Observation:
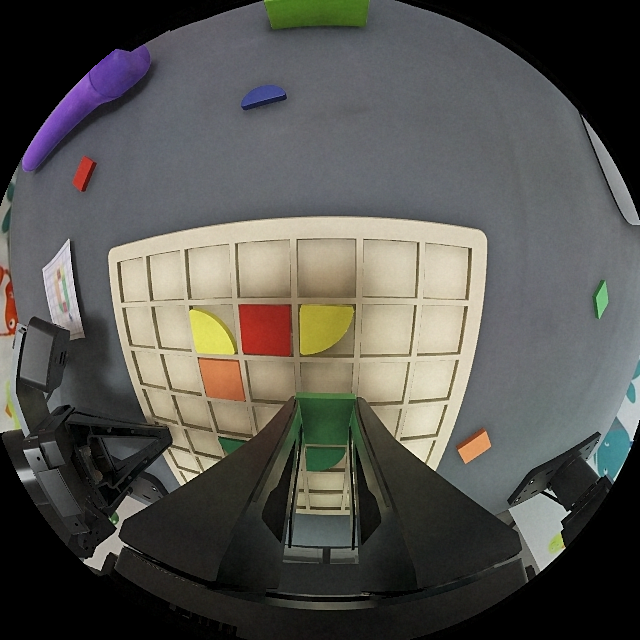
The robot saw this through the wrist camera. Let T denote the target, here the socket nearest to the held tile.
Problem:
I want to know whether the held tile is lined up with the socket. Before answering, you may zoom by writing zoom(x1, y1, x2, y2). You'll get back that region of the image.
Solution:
zoom(280, 340, 410, 470)
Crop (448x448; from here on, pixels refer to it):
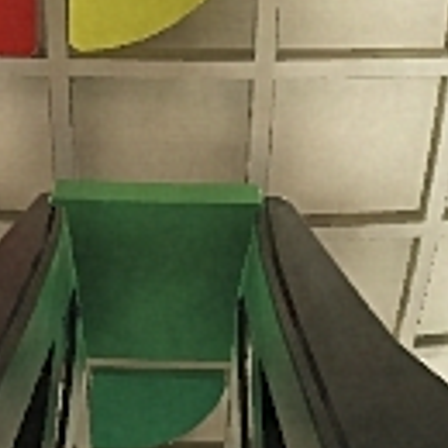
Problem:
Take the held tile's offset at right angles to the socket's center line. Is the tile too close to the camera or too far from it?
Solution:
Too far
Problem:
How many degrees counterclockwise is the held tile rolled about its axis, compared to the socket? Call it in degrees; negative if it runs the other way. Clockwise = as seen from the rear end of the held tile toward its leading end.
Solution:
-1
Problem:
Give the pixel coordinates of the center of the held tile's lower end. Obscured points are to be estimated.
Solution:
(155, 265)
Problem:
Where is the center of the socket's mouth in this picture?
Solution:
(160, 157)
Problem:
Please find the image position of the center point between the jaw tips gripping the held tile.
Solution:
(155, 238)
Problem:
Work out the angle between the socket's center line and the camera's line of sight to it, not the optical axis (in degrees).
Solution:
31
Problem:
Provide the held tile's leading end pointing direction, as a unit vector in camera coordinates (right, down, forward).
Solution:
[0.04, -0.20, 0.98]
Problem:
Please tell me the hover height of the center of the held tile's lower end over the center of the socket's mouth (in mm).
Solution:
23.0
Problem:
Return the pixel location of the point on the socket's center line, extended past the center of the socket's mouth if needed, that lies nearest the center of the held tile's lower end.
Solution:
(156, 250)
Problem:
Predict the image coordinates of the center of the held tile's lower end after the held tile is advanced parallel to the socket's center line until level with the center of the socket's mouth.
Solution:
(159, 170)
